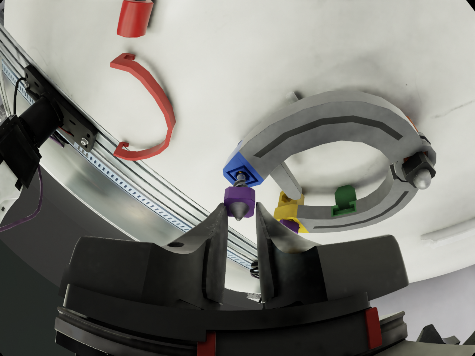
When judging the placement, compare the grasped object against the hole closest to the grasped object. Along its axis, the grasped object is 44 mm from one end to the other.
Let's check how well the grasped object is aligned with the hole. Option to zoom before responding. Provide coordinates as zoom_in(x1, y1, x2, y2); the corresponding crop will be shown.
zoom_in(180, 130, 280, 230)
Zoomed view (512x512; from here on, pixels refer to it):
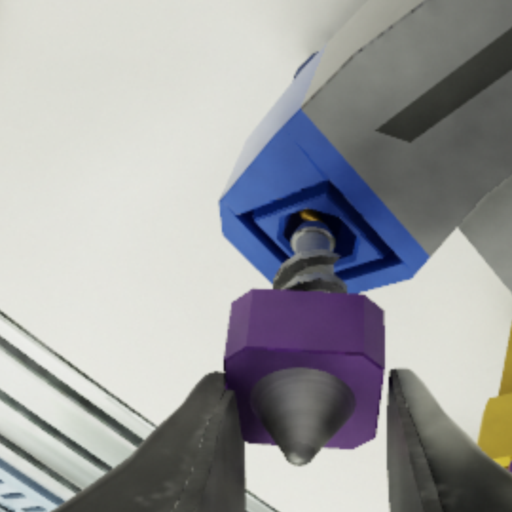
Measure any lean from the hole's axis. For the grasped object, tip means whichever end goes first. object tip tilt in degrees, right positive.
-10.6
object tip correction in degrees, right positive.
10.6
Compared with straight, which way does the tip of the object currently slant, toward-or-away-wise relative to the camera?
Away from the camera
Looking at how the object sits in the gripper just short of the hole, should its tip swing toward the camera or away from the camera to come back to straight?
Its tip should swing 9.3° toward the camera.
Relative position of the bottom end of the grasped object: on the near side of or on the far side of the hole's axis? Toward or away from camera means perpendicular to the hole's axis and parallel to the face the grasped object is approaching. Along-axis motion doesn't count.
Near side
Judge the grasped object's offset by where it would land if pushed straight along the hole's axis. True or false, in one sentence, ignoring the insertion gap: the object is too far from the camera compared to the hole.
False, it is not too far from the camera.
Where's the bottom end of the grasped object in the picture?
(313, 231)
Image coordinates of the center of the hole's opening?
(318, 239)
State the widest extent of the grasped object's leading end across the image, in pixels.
40 px
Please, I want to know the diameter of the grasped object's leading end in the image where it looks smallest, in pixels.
29 px
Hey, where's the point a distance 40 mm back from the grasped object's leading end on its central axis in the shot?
(300, 437)
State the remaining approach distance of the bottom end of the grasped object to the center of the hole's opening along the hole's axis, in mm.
2.0 mm
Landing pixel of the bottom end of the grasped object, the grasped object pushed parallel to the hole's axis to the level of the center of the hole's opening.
(316, 222)
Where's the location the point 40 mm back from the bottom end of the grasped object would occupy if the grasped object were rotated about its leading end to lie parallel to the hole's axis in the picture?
(237, 446)
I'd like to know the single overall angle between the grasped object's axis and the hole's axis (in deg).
14.1°
